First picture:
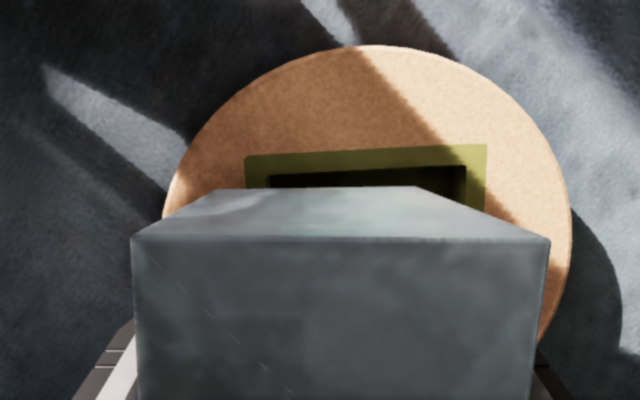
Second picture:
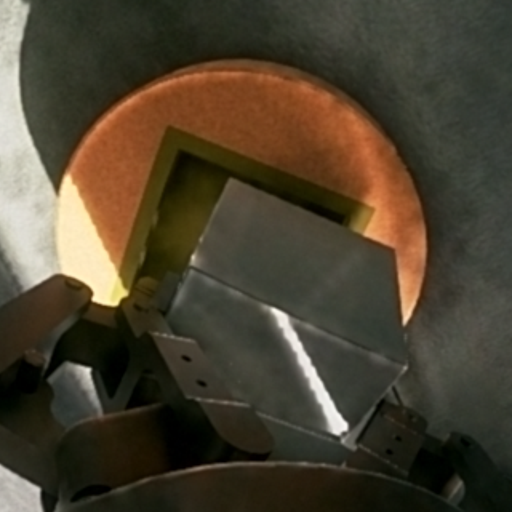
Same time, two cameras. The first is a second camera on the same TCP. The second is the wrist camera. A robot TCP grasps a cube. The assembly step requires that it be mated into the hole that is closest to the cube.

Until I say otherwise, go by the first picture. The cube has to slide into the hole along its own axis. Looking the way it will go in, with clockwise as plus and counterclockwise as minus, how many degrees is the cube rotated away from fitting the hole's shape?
+2°
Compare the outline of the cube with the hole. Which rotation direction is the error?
Clockwise
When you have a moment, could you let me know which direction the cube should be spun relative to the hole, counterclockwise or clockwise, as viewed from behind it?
Counterclockwise
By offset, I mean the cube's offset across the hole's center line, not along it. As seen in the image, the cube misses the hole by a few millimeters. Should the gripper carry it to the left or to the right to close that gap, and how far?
To the right, 20.0 mm
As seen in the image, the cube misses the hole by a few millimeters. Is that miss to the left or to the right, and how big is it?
To the left, 20.0 mm
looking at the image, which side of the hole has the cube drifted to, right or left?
left
